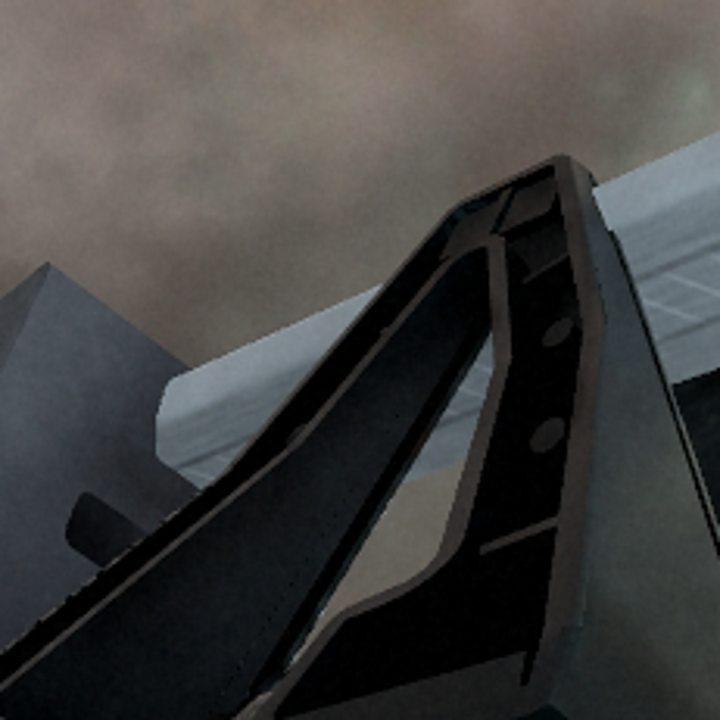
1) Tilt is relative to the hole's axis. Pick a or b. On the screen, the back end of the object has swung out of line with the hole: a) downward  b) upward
a
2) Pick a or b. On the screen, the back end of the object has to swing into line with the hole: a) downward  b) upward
b
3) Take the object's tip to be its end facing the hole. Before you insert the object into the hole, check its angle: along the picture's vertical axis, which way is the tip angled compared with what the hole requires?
Up
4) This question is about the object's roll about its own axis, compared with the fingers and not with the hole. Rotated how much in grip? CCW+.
+5.0°
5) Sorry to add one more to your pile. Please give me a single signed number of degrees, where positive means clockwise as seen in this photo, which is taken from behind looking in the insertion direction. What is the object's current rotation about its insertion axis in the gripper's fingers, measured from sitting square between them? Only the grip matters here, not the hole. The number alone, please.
-5.0
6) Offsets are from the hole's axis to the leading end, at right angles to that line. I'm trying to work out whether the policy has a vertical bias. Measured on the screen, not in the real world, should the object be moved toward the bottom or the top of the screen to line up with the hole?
Bottom
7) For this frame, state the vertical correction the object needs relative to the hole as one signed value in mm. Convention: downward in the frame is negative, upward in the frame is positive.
-6.5 mm
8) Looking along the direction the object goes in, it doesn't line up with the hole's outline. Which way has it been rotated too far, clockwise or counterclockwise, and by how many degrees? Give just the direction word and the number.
counterclockwise 5.0
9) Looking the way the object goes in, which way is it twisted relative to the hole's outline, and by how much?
Counterclockwise, 5.0°
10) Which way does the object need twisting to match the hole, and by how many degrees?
Clockwise, 5.0°
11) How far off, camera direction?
4.7 mm too far from the camera.
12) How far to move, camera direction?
4.7 mm toward the camera.
